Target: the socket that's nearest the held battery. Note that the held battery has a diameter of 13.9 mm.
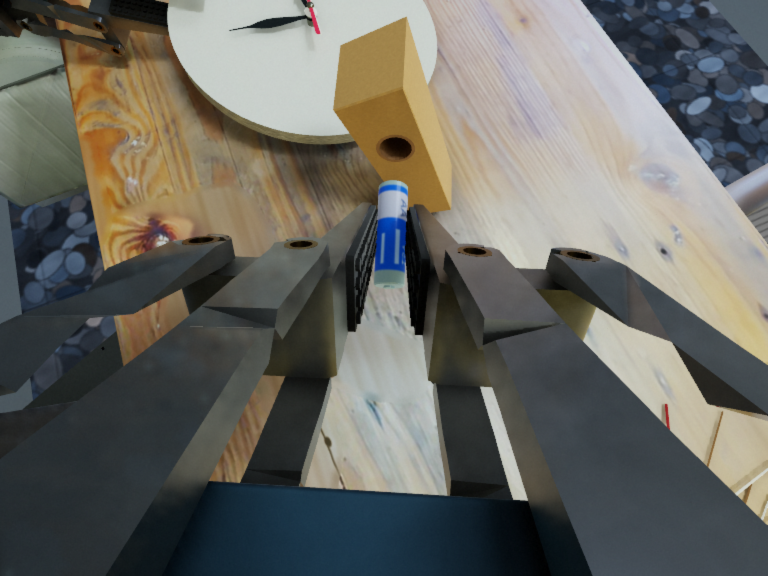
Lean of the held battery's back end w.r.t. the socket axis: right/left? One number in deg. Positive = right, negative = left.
1
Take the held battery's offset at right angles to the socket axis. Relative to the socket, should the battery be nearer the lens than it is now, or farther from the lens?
Farther
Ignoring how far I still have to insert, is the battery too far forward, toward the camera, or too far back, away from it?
It's too far forward.
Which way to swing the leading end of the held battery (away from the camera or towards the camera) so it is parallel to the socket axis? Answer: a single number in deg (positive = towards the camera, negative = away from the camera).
-3
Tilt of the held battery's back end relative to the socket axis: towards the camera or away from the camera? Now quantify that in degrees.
Away, 3 degrees
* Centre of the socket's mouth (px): [395, 149]
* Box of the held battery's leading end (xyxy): [378, 179, 408, 194]
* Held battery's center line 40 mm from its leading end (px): [389, 268]
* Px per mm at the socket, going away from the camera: 1.4
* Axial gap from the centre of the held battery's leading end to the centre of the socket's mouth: 23.9 mm
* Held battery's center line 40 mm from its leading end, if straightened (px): [388, 267]
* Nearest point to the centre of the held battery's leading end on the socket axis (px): [393, 191]
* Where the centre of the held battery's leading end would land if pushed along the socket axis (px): [395, 144]
